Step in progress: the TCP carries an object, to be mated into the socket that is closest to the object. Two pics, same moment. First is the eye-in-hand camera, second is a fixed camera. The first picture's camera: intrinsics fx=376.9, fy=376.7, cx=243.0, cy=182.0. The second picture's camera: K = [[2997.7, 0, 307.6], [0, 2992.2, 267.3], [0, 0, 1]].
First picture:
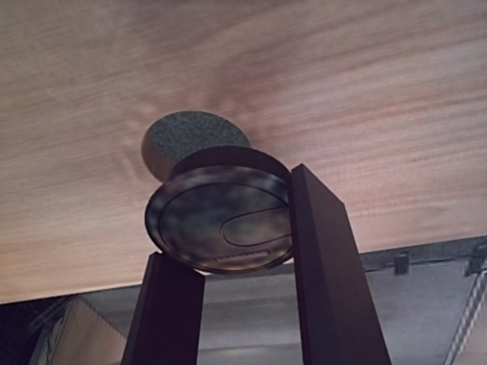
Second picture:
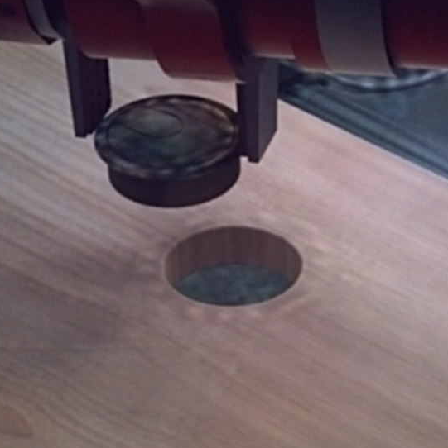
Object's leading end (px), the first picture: [231, 196]
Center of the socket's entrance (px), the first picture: [197, 158]
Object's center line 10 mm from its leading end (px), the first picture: [230, 220]
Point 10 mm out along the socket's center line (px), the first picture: [194, 175]
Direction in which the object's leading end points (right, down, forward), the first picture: [0.01, -0.70, 0.71]
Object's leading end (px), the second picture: [174, 171]
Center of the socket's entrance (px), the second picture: [232, 264]
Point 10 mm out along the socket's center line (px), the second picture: [232, 239]
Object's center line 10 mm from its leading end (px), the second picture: [173, 145]
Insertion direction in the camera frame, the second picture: [0.01, 0.82, 0.58]
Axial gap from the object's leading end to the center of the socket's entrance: 32 mm
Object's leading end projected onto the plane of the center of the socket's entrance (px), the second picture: [177, 252]
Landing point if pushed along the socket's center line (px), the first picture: [235, 135]
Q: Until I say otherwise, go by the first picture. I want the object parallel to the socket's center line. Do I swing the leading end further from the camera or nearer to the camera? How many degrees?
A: 1° nearer
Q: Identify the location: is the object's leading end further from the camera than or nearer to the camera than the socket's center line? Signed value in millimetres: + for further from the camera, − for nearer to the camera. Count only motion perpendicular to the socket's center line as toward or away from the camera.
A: -14
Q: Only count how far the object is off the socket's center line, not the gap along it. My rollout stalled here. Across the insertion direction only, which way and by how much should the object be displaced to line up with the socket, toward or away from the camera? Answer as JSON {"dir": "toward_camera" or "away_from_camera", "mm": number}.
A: {"dir": "away_from_camera", "mm": 14}
